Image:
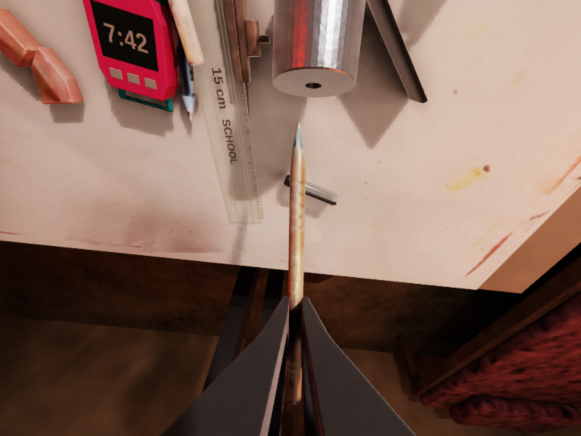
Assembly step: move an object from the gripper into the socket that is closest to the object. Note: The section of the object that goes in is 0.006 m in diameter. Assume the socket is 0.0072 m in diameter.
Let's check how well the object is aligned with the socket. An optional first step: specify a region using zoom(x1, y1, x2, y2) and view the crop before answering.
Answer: zoom(230, 60, 390, 220)
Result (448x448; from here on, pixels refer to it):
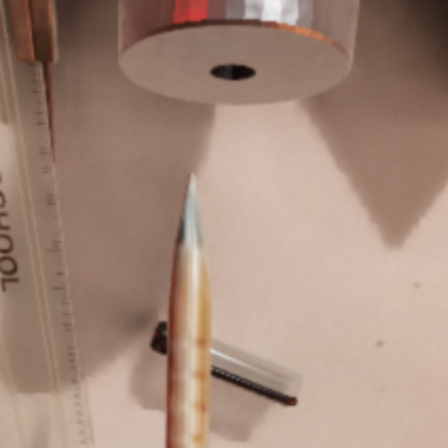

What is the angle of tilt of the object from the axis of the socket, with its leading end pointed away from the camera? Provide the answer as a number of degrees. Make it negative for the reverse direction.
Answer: +12

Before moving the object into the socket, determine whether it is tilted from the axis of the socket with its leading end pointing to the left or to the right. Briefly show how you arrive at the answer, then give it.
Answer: Leading end at (191, 174)
30 mm back along its center line: (188, 358)
If it were straight, that would be at (181, 357)
The difference has a component of 7.1 px to the right
At about 5.77 px/mm, that's 7.1 / 5.77 = 1.2 mm
Its back end leans asin(1.2 / 30) = 2° that way, so its leading end points to the left
Final answer: Left
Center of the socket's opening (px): (232, 72)
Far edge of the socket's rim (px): (231, 80)
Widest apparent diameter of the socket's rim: 46 px
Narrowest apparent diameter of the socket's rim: 16 px
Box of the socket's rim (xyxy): [210, 64, 255, 80]
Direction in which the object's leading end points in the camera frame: [0.02, -1.00, -0.07]
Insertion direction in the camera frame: [0.05, -0.96, -0.28]

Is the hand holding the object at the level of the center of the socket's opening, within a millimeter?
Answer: No
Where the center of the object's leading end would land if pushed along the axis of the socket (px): (197, 70)
